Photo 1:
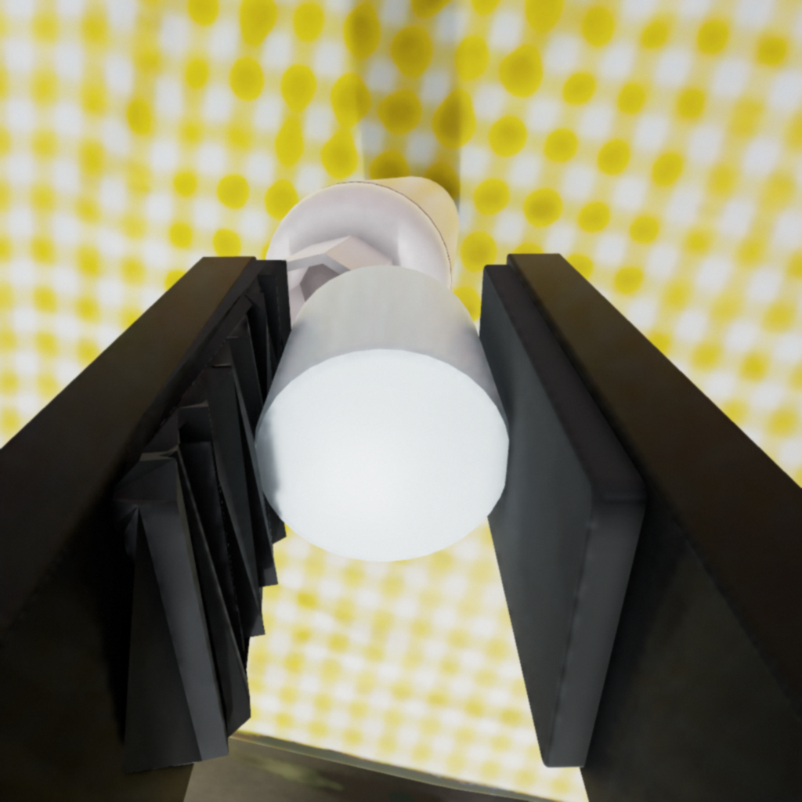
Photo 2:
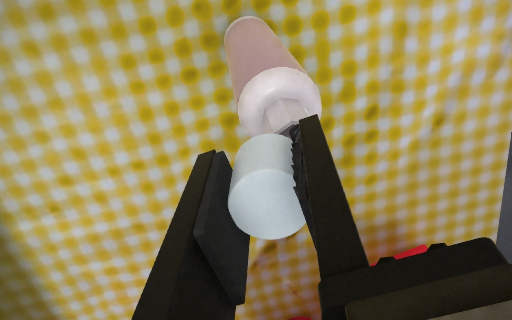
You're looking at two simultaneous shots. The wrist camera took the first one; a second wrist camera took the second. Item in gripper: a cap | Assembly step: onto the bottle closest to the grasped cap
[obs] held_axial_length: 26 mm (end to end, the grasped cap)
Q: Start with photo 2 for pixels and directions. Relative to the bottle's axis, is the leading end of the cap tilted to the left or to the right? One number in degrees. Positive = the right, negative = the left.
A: 8
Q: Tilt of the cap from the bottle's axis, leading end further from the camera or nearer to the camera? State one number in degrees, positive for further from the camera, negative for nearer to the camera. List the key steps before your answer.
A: Leading end at (270, 166)
20 mm back along its center line: (269, 196)
If it were straight, that would be at (280, 199)
The difference has a component of 5.8 px nearer to the camera
At about 2.52 px/mm, that's 5.8 / 2.52 = 2.3 mm
Its rear end leans asin(2.3 / 20) = 7° that way, so its leading end points further from the camera
So: 7
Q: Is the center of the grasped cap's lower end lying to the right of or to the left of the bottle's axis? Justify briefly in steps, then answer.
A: Leading end at (270, 166), bottle at (296, 144)
Gap along the axis ≈ 9.9 mm
Pushed straight on, it lands at (265, 152)
Its miss has a component of 31.4 px to the left
Scale that way ≈ 2.66 px/mm
Offset = 31.4 / 2.66 = 11.8 mm
So: left
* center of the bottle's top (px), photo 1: (316, 323)
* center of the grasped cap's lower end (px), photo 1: (384, 357)
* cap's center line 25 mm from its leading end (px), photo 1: (383, 462)
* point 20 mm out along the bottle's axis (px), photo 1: (276, 364)
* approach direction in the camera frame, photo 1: [0.11, -0.37, 0.92]
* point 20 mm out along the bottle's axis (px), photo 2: (309, 173)
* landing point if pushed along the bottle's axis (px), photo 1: (393, 338)
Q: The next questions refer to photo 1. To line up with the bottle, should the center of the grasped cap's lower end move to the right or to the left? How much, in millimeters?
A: left, 11.8 mm
